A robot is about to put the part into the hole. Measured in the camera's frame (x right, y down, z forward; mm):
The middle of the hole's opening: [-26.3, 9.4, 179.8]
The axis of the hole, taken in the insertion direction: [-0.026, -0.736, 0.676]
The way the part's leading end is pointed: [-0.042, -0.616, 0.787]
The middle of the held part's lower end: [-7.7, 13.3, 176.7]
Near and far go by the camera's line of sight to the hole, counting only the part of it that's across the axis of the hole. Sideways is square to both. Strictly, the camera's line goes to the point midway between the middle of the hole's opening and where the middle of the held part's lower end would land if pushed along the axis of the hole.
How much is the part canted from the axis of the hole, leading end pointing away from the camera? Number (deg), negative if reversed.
9
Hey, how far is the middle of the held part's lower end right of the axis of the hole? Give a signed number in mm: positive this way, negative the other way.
18.4
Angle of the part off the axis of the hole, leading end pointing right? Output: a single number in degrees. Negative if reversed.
0
